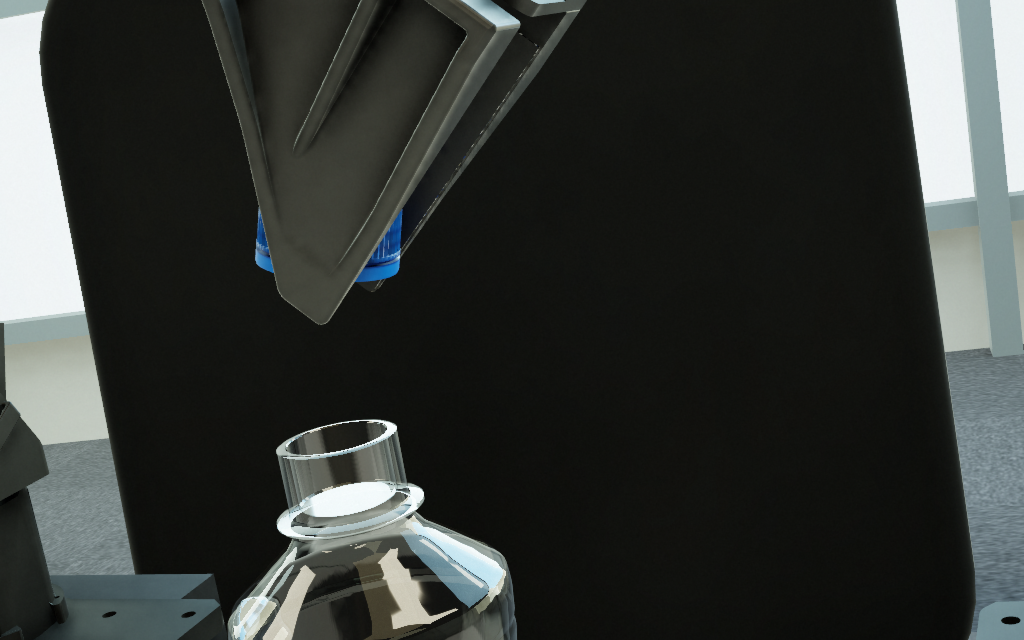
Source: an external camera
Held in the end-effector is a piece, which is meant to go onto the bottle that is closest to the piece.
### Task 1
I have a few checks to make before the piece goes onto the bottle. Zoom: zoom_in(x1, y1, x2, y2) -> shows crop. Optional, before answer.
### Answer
zoom_in(210, 140, 550, 480)
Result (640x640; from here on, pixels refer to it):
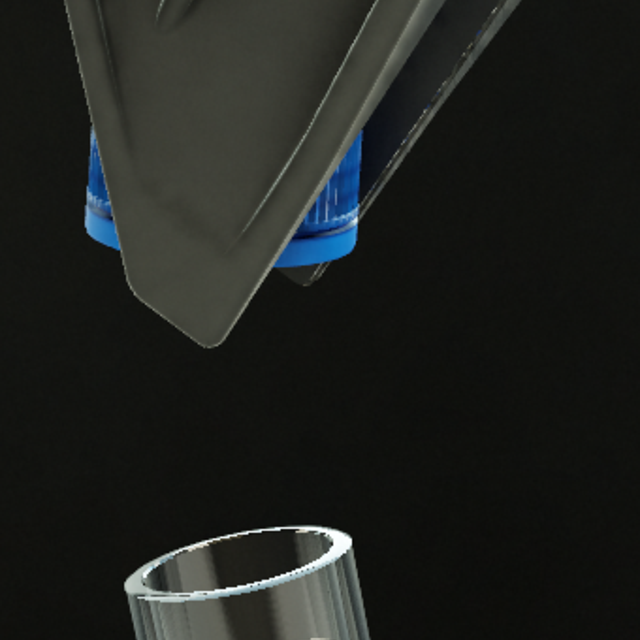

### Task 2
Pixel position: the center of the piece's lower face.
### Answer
(221, 235)

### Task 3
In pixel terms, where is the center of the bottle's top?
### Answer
(237, 559)

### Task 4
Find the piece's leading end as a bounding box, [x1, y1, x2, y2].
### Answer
[86, 205, 355, 268]

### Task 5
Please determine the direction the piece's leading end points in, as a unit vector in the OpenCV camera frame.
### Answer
[-0.09, 0.96, 0.25]

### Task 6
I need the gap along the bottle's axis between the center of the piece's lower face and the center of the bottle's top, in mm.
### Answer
35

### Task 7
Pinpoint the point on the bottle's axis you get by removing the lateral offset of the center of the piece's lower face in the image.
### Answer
(178, 265)

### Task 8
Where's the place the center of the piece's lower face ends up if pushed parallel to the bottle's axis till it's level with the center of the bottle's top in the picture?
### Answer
(276, 516)

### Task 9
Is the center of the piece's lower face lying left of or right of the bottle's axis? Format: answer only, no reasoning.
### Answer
Right

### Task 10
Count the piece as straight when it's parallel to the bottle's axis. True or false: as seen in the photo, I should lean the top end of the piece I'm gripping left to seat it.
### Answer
True

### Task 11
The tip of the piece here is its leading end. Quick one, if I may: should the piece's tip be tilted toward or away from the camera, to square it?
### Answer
Toward

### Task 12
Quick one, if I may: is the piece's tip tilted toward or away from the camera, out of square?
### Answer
Away

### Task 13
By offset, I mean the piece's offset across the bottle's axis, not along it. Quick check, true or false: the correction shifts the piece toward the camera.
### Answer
True
